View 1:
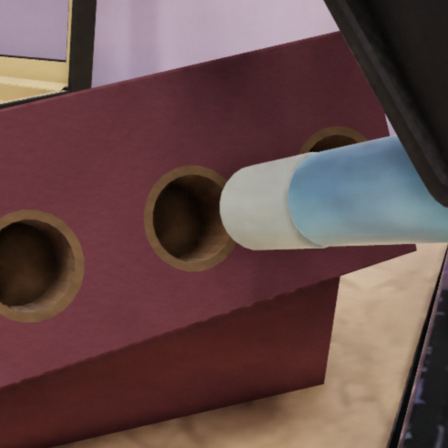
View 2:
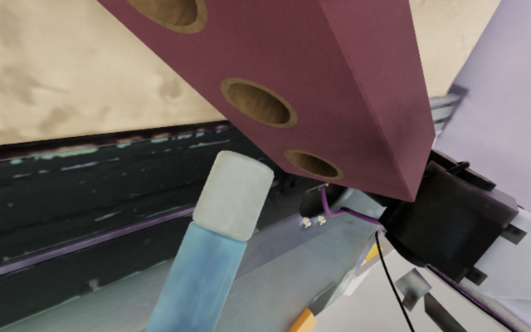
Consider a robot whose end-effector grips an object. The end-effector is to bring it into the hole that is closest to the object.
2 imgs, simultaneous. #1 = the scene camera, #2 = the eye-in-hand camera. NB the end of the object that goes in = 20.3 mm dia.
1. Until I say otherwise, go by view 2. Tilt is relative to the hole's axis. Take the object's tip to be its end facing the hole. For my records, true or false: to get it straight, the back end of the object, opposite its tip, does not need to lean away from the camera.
True
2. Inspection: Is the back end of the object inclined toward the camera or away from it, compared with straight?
The back end is inclined 4° away from the camera.
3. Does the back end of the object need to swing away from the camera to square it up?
No
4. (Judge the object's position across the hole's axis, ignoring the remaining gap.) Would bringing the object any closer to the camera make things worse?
No
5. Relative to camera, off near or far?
Far
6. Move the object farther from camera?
No
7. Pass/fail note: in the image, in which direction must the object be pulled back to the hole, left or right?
Left
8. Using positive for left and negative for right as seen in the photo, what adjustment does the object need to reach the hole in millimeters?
+5 mm
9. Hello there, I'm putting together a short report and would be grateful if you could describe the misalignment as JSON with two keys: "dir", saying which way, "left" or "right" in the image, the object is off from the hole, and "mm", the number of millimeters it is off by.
{"dir": "right", "mm": 5}
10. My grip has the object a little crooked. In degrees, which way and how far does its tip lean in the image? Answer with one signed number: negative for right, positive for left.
4°
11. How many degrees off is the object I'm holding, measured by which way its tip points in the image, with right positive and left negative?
-4°
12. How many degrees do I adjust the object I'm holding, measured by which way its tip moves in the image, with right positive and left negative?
4°
